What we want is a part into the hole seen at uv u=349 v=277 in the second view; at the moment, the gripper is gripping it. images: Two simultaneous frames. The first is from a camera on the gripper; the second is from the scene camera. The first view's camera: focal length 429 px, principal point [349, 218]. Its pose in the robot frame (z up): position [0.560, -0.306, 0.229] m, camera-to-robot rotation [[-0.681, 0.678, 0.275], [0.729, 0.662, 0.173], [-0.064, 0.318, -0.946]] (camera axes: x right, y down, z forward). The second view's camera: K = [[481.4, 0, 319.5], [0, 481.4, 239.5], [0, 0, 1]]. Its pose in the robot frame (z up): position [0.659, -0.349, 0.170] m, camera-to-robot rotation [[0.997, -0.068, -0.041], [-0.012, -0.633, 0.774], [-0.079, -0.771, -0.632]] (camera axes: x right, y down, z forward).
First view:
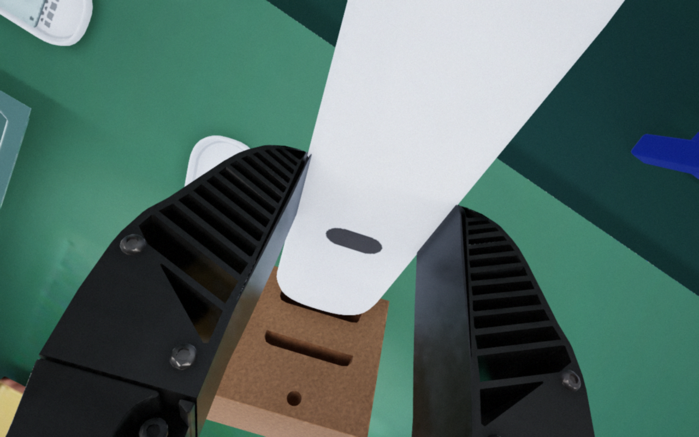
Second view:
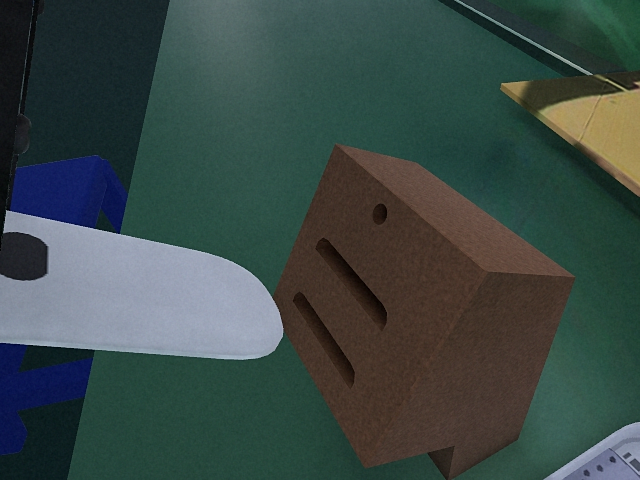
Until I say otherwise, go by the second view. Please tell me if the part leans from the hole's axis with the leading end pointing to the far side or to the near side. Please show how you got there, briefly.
If it were straight, the part would be seen about 60° from end-on
It's seen about 58° from end-on
Its tail end leans 60 - 58 = 2° to the near side, so its leading end points to the far side
=> Far side
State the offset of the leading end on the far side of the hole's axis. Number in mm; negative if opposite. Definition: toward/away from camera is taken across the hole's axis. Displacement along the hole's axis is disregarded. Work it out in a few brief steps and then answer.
The second view: leading end at [273, 306], hole at [349, 277]
The first view: leading end at [318, 305], hole at [308, 349]
Let g be the gap along the axis, d the offset away from the second view's camera, and s the offset downward in the second view
s ≈ 8.2 mm
In the second view it looks 19.6 mm out along the axis: 0.78 g + 0.62 d - 0.02 s = 19.6
In the first view it looks -2.5 mm across the axis (right is positive): 0.75 d - 0.66 s = -2.5
Solving: g = 22.3 mm, d = 3.9 mm
=> 3.9
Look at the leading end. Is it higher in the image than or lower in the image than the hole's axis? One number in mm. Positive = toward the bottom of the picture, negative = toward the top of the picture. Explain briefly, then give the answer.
Leading end at [273, 306], hole at [349, 277]
Gap along the axis ≈ 22.2 mm
Pushed straight in, it lands at [340, 306]
Its miss has a component of 28.7 px toward the bottom of the picture
Scale that way ≈ 3.48 px/mm
Offset = 28.7 / 3.48 = 8.2 mm
=> 8.2
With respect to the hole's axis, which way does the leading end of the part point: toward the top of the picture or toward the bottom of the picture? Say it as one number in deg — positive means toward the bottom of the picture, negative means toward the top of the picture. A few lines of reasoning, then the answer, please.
Leading end at [273, 306]
50 mm back along its center line: [67, 275]
If it were straight, that would be at [61, 307]
The difference has a component of 32.6 px toward the top of the picture
At about 4.92 px/mm, that's 32.6 / 4.92 = 6.6 mm
Its tail end leans asin(6.6 / 50) = 8° that way, so its leading end points toward the bottom of the picture
=> 8
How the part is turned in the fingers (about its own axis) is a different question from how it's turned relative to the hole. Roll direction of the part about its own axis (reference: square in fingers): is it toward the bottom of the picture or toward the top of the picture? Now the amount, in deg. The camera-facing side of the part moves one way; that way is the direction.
Up, 1°
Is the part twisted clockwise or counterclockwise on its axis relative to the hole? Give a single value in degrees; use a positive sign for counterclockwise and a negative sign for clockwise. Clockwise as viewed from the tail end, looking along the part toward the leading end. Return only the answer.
2
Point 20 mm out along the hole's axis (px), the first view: [316, 328]
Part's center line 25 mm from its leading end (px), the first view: [331, 280]
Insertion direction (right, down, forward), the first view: [-0.22, 0.63, 0.74]
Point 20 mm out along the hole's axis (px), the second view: [289, 275]
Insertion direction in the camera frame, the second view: [0.82, 0.08, 0.57]
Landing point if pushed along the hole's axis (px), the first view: [309, 329]
